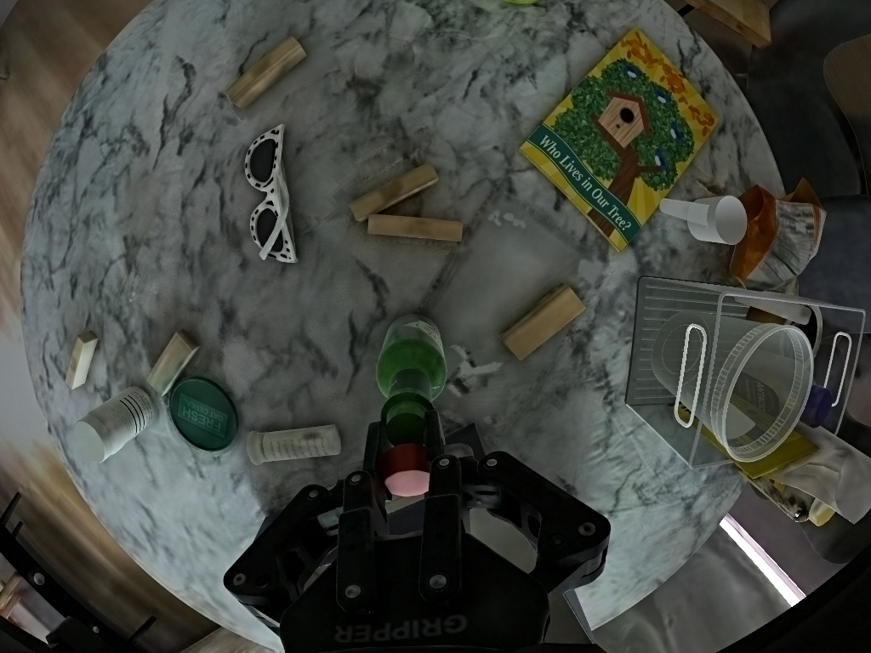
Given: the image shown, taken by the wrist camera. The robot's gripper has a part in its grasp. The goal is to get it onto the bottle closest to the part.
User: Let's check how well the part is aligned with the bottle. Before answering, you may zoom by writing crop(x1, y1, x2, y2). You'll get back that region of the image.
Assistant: crop(340, 370, 450, 480)
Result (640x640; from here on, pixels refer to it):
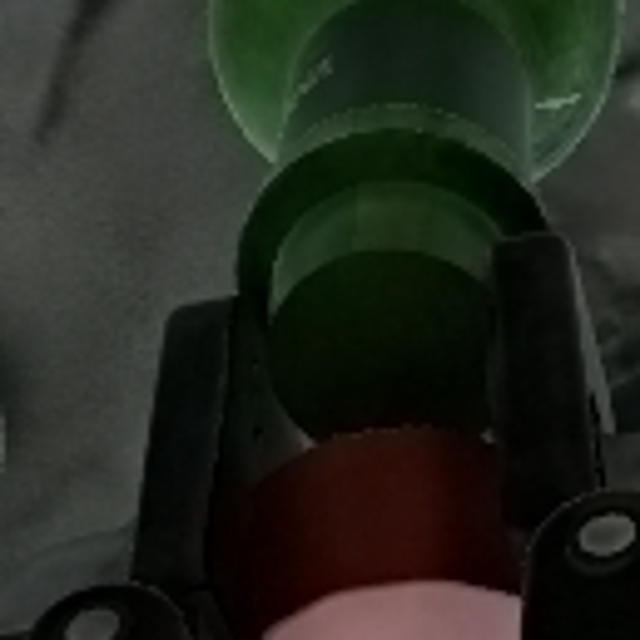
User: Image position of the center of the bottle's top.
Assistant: (391, 361)
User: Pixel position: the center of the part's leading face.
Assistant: (394, 511)
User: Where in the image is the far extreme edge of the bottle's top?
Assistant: (384, 469)
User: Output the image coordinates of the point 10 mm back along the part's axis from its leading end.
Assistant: (404, 614)
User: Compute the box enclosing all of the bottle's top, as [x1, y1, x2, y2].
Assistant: [265, 249, 517, 468]
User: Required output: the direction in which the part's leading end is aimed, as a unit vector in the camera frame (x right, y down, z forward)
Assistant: [-0.12, -0.59, 0.80]
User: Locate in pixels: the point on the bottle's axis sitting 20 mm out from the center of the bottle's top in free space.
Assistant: (382, 488)
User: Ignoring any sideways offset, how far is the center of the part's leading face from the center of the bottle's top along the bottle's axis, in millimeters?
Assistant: 6.6 mm
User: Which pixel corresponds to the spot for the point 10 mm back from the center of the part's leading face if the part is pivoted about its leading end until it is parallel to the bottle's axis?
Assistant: (391, 578)
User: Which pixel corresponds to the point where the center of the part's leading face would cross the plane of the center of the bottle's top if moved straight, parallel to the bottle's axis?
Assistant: (397, 469)
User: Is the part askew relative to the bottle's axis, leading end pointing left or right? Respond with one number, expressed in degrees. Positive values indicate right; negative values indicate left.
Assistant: -6.8
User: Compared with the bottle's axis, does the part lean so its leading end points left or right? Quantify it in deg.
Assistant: left, 6.8°
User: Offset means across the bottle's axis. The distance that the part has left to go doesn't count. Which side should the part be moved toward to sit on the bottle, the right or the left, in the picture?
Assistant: left
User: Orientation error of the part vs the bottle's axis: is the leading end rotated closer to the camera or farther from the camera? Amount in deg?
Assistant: closer, 22.8°
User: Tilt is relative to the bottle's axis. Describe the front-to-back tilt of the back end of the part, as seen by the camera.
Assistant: Leaning away from the camera
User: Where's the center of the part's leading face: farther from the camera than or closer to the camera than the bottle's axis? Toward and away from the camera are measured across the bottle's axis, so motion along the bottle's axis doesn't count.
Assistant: farther
